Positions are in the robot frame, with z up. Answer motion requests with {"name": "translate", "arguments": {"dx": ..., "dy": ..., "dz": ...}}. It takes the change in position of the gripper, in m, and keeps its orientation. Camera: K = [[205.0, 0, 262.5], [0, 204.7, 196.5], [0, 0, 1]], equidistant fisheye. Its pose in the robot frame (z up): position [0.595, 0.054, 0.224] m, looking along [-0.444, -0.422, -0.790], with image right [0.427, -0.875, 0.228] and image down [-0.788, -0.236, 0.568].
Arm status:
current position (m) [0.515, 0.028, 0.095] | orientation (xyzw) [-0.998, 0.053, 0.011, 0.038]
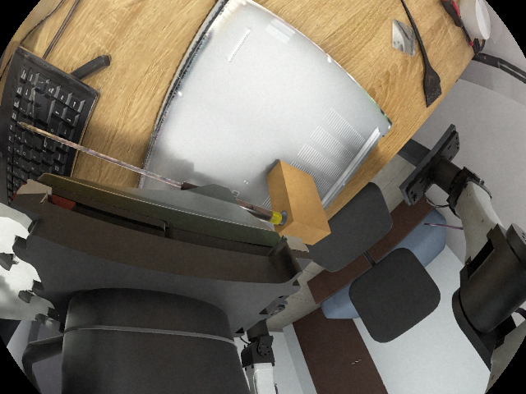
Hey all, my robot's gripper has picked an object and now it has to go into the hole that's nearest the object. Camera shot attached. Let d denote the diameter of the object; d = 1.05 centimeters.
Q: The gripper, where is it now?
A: [0.515, 0.028, 0.095]

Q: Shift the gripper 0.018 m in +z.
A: {"name": "translate", "arguments": {"dx": 0.000, "dy": 0.000, "dz": 0.018}}
